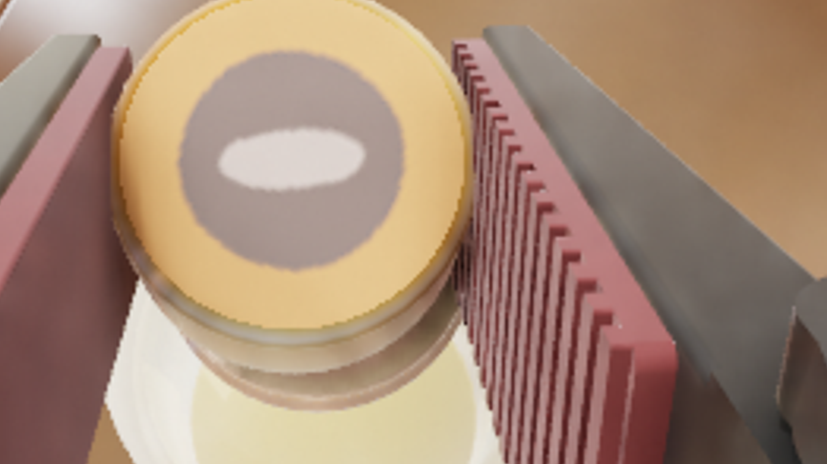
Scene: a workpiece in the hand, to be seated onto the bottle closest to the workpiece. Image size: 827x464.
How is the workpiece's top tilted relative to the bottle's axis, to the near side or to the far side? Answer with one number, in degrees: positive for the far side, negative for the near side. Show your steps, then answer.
If it were straight, the workpiece would be seen about 17° from end-on
It's seen about 16° from end-on
Its top leans 17 - 16 = 1° to the near side, so its bottom points to the far side
Final answer: -1
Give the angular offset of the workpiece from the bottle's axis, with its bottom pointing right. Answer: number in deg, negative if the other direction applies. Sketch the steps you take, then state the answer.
Bottom at [293, 205]
10 mm back along its center line: [292, 172]
If it were straight, that would be at [289, 170]
The difference has a component of 3.1 px right
At about 11.46 px/mm, that's 3.1 / 11.46 = 0.3 mm
Its top leans asin(0.3 / 10) = 2° that way, so its bottom points left
Final answer: -2
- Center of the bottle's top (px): [316, 241]
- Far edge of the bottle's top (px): [299, 90]
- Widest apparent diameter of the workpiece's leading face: 341 px
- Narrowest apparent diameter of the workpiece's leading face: 330 px
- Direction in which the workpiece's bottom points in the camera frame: [0.01, 0.09, 1.00]
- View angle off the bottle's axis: 16°
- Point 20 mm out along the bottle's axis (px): [311, 180]
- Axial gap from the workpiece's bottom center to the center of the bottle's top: 12.9 mm
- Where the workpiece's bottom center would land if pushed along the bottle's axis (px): [298, 242]
